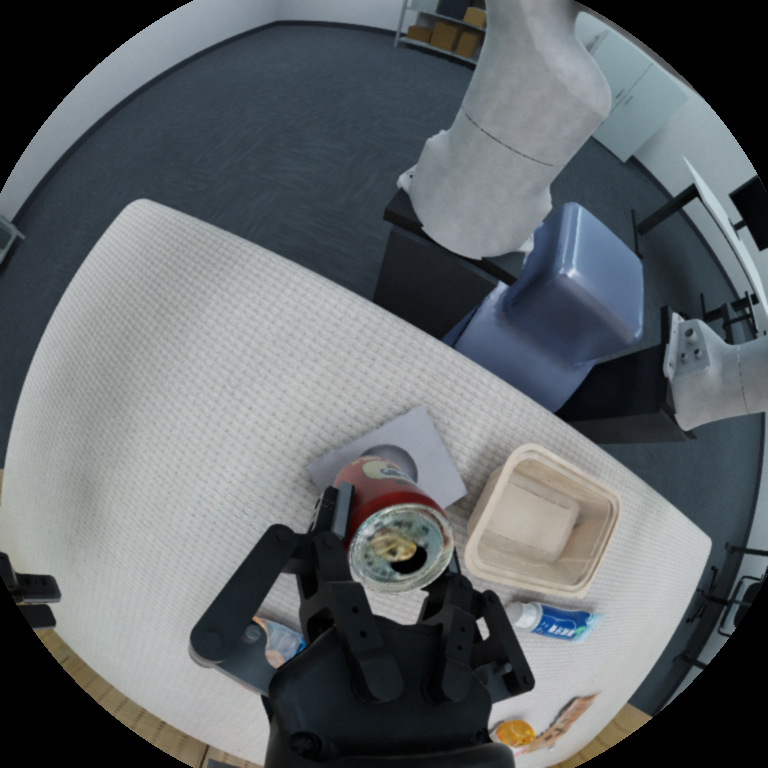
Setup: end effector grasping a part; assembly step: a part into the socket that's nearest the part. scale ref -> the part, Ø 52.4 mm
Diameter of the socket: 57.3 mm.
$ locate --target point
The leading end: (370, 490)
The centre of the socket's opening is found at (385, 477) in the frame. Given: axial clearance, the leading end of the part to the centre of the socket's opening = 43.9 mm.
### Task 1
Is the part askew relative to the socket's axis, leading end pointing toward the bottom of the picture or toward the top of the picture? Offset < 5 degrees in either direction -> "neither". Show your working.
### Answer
Leading end at (370, 490)
50 mm back along its center line: (385, 519)
If it were straight, that would be at (378, 508)
The difference has a component of 12.3 px toward the bottom of the picture
At about 1.71 px/mm, that's 12.3 / 1.71 = 7.2 mm
Its back end leans asin(7.2 / 50) = 8° that way, so its leading end points toward the top of the picture
=> up
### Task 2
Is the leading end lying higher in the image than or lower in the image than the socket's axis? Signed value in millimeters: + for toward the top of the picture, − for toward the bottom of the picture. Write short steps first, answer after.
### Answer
Leading end at (370, 490), socket at (385, 477)
Gap along the axis ≈ 43.9 mm
Pushed straight in, it lands at (365, 480)
Its miss has a component of 2.9 px toward the bottom of the picture
Scale that way ≈ 1.14 px/mm
Offset = 2.9 / 1.14 = 2.5 mm
=> -2.5
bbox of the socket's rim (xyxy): [351, 444, 417, 508]
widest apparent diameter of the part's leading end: 73 px
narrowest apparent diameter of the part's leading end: 67 px
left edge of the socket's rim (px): (351, 477)
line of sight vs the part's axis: 22 degrees
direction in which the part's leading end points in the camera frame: [-0.21, 0.01, 0.98]
